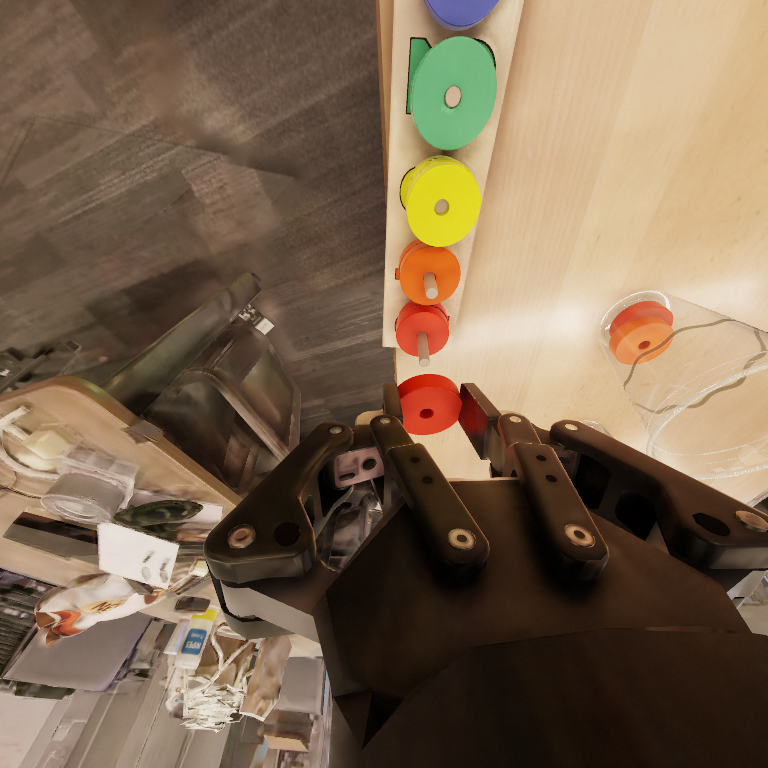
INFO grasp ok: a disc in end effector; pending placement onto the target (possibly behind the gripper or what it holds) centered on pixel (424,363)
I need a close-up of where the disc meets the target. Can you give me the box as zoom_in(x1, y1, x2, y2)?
zoom_in(380, 330, 490, 440)
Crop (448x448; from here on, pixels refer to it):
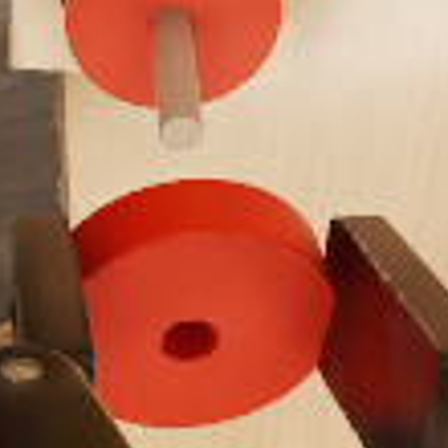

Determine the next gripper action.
Swing the disc's tail end 5° left, pivoting on its leading end. Shift the disc 2.1 mm right and 0.9 mm farther from the camera. Then push it straight on.

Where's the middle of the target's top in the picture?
(181, 135)

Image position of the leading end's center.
(182, 281)

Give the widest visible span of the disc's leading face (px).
279 px

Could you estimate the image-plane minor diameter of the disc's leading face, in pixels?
193 px

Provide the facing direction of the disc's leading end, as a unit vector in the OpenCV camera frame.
[-0.06, -0.67, 0.74]

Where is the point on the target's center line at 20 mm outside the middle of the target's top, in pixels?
(191, 222)

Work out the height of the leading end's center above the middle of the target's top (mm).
32.8 mm

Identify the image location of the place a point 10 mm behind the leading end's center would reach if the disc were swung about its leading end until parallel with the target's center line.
(188, 336)
